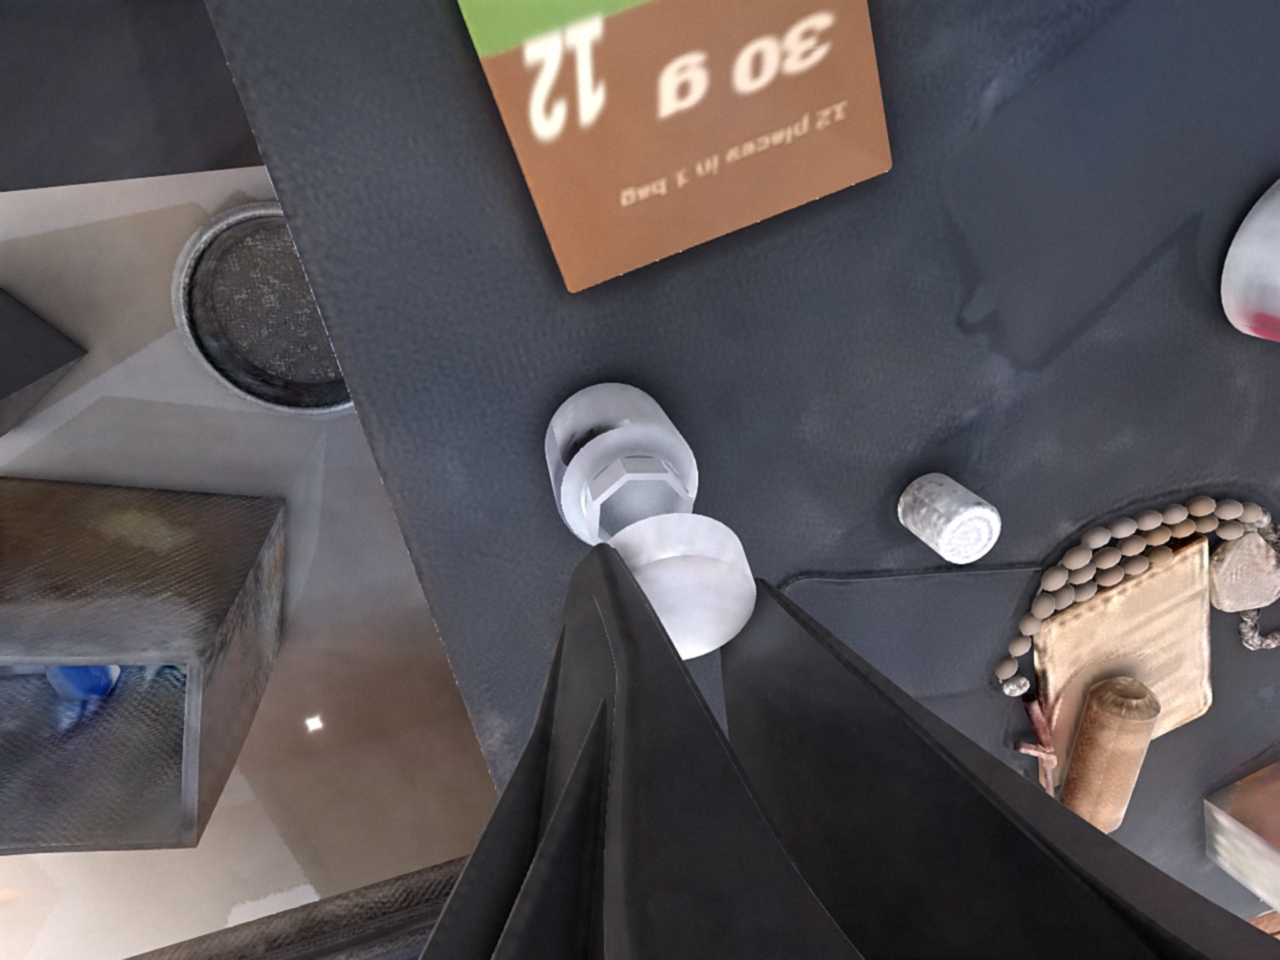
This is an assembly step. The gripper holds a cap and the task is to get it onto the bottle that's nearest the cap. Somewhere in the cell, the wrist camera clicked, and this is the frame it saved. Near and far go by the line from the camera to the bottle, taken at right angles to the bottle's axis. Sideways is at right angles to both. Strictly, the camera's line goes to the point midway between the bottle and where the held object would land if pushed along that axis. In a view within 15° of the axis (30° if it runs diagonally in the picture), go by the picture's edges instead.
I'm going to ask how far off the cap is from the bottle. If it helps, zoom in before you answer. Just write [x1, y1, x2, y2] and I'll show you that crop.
[500, 460, 800, 760]
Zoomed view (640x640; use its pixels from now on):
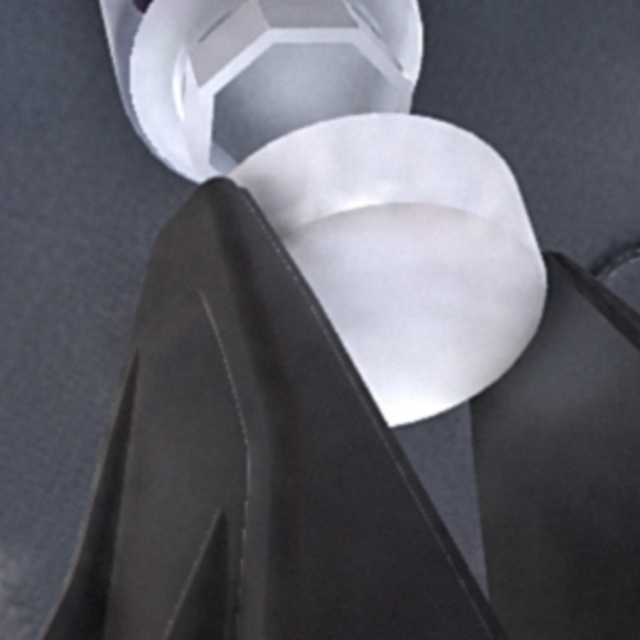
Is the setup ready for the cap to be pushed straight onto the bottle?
No. Tilt the cap's back end 9° right and 10° towards the camera, pivoting on its leading end. Then guide it straight on.
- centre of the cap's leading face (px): (356, 224)
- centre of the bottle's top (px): (304, 127)
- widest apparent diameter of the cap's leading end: 325 px
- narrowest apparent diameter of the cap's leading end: 225 px
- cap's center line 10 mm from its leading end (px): (376, 317)
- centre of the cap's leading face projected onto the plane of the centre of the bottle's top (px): (306, 118)
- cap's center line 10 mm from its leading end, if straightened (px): (389, 295)
